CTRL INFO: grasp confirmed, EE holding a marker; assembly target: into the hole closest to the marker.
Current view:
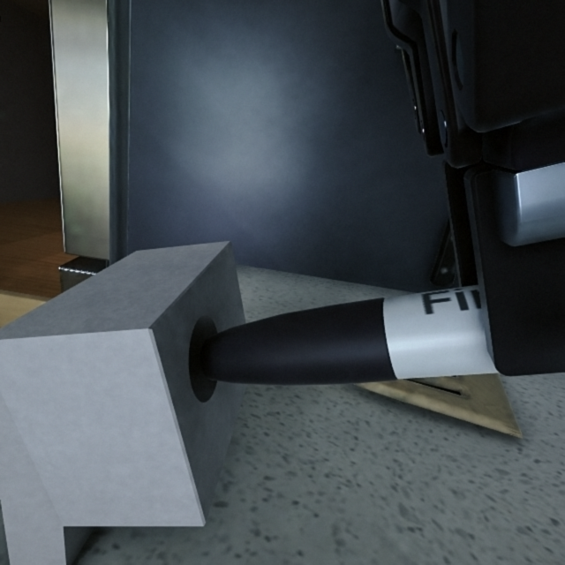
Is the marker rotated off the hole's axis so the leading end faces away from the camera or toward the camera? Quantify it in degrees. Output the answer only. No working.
Away, 14 degrees
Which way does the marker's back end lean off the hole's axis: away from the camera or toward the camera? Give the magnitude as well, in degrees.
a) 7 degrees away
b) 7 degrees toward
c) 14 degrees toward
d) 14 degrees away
c
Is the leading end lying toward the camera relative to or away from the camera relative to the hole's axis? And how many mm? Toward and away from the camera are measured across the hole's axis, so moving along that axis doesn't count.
Toward, 0.3 mm
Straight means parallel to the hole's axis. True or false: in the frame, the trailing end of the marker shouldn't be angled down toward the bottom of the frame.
False
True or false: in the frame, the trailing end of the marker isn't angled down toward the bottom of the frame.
True
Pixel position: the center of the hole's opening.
x=206, y=357
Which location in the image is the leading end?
x=212, y=357
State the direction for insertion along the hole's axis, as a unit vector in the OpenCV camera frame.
[-0.99, 0.09, 0.13]
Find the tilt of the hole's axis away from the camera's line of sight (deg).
70 degrees
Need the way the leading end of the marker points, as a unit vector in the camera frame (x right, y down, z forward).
[-0.92, 0.17, 0.35]
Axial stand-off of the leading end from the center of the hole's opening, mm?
1.9 mm
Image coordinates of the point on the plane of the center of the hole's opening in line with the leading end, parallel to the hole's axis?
x=205, y=357
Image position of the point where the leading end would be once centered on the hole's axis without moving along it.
x=212, y=356
